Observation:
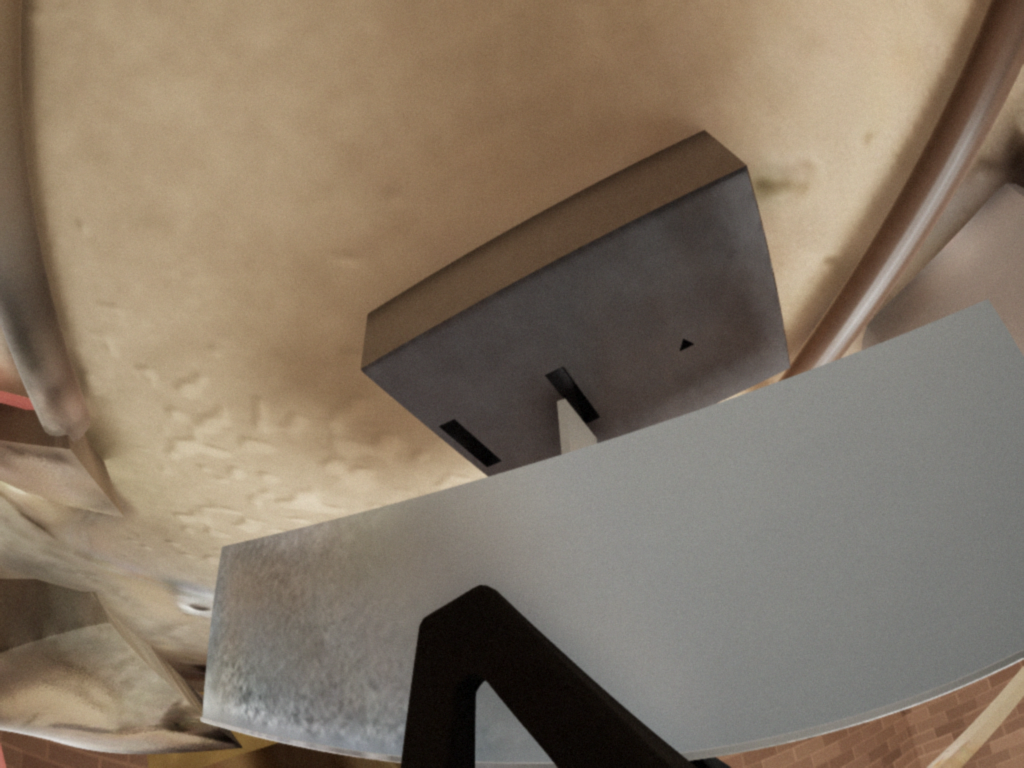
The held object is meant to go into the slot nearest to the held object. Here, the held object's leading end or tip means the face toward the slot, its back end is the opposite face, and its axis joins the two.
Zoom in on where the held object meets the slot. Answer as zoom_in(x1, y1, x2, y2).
zoom_in(360, 278, 850, 768)
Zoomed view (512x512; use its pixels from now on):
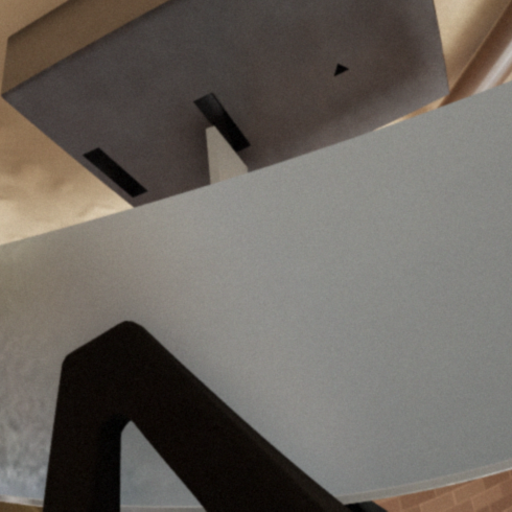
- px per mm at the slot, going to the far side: 2.3
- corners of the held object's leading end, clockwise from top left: [205, 128], [214, 125], [246, 166], [239, 168]
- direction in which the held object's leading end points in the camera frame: [-0.03, -0.78, 0.62]
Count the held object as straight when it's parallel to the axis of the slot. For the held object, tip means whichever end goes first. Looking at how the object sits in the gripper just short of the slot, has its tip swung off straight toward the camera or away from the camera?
Its tip has swung 3° toward the camera.
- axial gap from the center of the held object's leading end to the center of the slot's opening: 2 mm
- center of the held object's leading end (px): [227, 148]
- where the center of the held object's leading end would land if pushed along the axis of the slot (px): [226, 144]
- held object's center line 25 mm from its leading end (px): [236, 226]
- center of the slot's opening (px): [224, 124]
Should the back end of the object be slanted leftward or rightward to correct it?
It should be slanted rightward.
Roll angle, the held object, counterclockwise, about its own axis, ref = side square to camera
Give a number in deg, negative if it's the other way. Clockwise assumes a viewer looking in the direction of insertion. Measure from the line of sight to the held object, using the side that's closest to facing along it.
19
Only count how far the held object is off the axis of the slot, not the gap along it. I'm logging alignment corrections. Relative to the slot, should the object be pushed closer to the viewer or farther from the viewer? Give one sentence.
It should be pushed closer to the viewer.
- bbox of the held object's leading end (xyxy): [205, 125, 246, 168]
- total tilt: 7°
